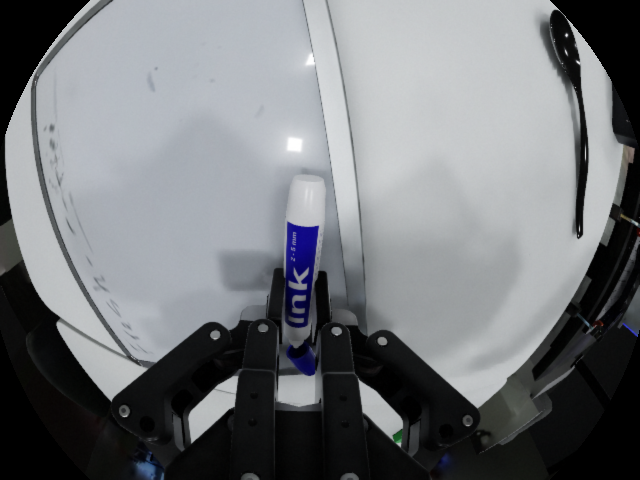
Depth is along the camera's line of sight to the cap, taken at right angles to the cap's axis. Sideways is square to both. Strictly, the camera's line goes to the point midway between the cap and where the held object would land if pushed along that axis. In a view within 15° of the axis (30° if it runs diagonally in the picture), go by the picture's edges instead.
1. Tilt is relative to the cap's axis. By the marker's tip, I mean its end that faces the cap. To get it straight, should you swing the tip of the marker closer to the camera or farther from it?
closer
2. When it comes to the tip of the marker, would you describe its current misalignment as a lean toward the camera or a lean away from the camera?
Away
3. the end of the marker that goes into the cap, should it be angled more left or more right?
right
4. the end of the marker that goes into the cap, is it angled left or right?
left
